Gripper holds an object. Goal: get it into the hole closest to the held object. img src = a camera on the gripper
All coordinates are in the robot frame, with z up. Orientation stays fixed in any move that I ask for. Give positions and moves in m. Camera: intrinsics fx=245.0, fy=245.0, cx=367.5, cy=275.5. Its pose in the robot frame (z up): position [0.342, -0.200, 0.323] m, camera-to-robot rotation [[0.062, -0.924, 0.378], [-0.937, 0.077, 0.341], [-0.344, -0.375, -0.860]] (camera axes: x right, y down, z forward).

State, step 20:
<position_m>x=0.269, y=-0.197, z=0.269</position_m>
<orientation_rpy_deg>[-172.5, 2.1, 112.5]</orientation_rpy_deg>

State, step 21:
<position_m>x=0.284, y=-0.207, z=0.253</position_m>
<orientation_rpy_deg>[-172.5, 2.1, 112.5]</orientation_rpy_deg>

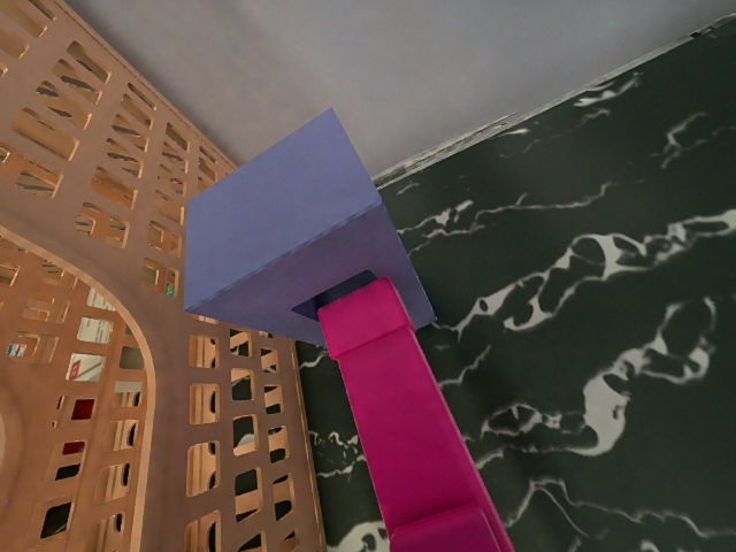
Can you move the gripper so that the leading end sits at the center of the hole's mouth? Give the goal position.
x=0.284, y=-0.201, z=0.255
